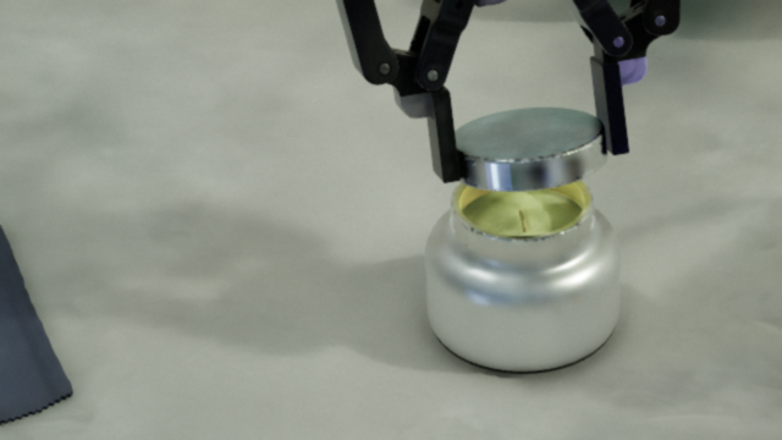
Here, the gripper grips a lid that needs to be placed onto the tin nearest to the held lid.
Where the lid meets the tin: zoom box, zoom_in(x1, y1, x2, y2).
zoom_in(400, 70, 700, 370)
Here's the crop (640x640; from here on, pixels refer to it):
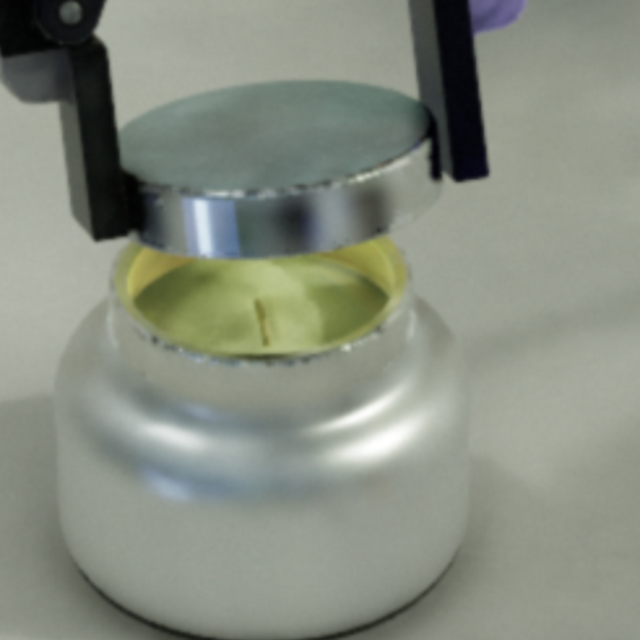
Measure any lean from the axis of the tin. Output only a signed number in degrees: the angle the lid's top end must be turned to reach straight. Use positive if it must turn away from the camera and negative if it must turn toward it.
-13
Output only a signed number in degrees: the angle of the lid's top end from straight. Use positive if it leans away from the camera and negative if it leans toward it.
13
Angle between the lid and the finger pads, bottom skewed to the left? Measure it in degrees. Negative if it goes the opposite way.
0
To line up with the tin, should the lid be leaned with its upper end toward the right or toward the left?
Its upper end should be leaned toward the right.
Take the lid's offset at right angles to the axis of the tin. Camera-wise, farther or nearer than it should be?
Nearer
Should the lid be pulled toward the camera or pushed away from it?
pushed
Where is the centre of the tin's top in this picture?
(260, 275)
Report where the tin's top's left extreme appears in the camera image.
(106, 277)
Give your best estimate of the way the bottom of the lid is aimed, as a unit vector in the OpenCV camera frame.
[0.11, 0.93, 0.36]
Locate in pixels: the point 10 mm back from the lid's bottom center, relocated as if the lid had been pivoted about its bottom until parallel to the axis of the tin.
(275, 156)
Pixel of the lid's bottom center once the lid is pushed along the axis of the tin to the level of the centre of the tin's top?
(277, 301)
